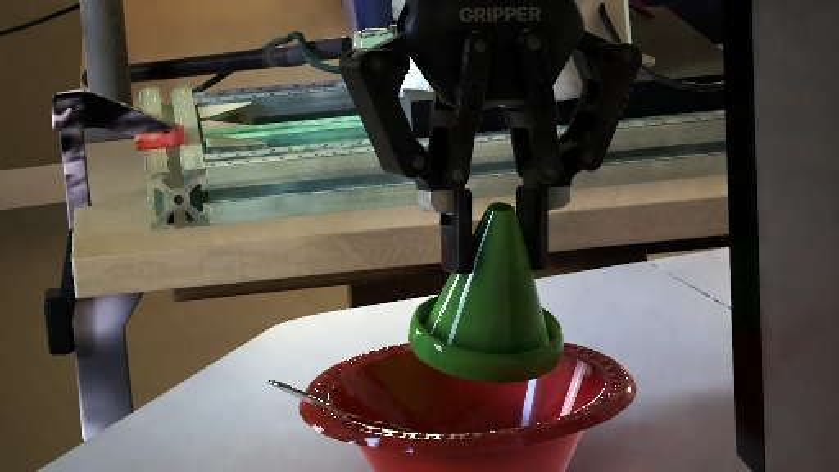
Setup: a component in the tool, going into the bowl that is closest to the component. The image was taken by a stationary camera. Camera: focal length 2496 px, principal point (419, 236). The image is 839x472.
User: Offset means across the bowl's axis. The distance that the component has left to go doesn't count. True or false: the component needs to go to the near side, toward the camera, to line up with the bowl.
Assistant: True
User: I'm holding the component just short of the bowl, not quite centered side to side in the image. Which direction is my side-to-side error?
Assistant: Rightward.
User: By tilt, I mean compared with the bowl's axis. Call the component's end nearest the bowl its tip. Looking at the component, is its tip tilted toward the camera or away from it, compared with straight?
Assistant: away
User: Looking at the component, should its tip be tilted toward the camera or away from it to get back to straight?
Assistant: toward
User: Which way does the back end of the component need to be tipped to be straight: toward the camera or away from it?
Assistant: The back end needs to be tipped away from the camera.
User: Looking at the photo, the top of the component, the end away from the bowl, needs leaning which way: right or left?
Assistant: left
